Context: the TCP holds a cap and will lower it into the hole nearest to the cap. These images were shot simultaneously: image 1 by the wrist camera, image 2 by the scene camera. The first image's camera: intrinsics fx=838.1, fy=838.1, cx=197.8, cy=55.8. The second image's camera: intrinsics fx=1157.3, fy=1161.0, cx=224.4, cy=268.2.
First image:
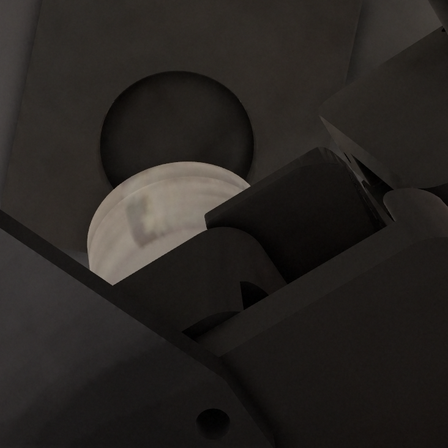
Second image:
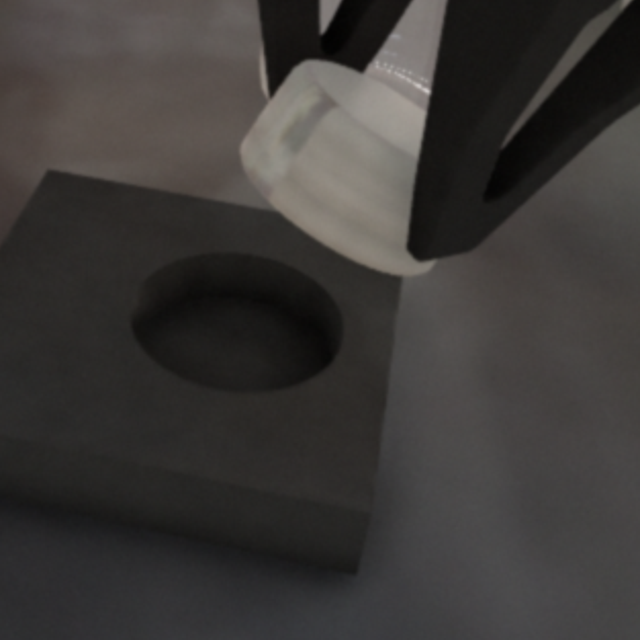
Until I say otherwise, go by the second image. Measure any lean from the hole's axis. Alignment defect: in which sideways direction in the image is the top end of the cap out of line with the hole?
Right
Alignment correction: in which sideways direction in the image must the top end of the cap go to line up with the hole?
Left
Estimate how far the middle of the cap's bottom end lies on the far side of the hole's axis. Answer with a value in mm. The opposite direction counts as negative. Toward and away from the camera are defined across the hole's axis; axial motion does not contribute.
2.0
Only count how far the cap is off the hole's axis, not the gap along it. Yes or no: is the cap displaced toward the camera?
No
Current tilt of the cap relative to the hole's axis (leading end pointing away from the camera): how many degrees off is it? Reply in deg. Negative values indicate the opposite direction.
-12
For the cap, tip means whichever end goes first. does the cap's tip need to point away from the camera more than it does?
yes
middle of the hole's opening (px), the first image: [177, 151]
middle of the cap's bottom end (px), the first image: [177, 234]
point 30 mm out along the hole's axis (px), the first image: [177, 169]
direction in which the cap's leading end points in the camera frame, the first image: [-0.17, -0.43, 0.89]
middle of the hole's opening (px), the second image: [237, 317]
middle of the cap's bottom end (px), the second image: [334, 207]
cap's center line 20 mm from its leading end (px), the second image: [393, 118]
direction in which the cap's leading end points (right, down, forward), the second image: [-0.49, 0.77, 0.41]
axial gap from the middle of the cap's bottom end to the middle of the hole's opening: 27.8 mm
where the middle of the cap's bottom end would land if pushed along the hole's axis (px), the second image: [314, 322]
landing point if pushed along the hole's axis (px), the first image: [177, 209]
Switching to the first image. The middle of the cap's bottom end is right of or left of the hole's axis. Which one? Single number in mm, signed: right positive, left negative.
0.0
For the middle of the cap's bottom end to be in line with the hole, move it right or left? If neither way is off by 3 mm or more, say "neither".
neither
